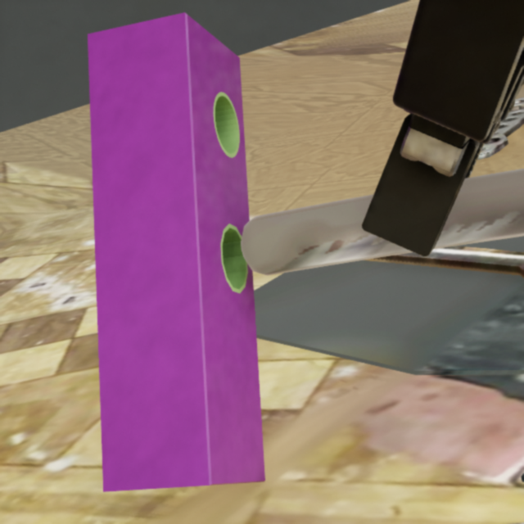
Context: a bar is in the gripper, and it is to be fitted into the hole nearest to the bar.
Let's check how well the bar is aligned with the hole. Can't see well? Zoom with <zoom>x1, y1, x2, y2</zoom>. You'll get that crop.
<zoom>180, 120, 390, 330</zoom>
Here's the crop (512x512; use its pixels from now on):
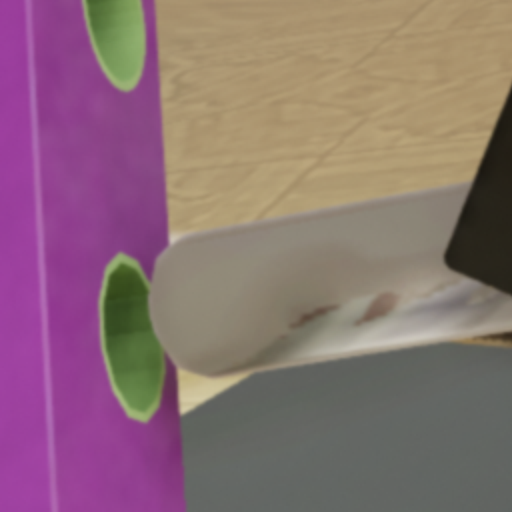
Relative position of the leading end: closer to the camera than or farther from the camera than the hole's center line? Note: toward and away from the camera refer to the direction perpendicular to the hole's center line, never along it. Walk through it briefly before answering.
Leading end at (159, 312), hole at (133, 337)
Gap along the axis ≈ 5.3 mm
Pushed straight in, it lands at (123, 317)
Its miss has a component of 7.1 px closer to the camera
Scale that way ≈ 2.72 px/mm
Offset = 7.1 / 2.72 = 2.6 mm
Answer: Closer
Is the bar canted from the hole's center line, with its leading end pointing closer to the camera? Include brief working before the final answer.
Leading end at (159, 312)
30 mm back along its center line: (364, 279)
If it were straight, that would be at (369, 283)
The difference has a component of 4.2 px closer to the camera
At about 2.21 px/mm, that's 4.2 / 2.21 = 1.9 mm
Its back end leans asin(1.9 / 30) = 4° that way, so its leading end points farther from the camera
Answer: No
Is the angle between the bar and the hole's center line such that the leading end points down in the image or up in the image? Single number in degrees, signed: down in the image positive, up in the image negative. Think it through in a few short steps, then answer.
Leading end at (159, 312)
30 mm back along its center line: (364, 279)
If it were straight, that would be at (369, 283)
The difference has a component of 4.5 px up in the image
At about 7.61 px/mm, that's 4.5 / 7.61 = 0.6 mm
Its back end leans asin(0.6 / 30) = 1° that way, so its leading end points down in the image
Answer: 1
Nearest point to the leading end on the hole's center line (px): (169, 332)
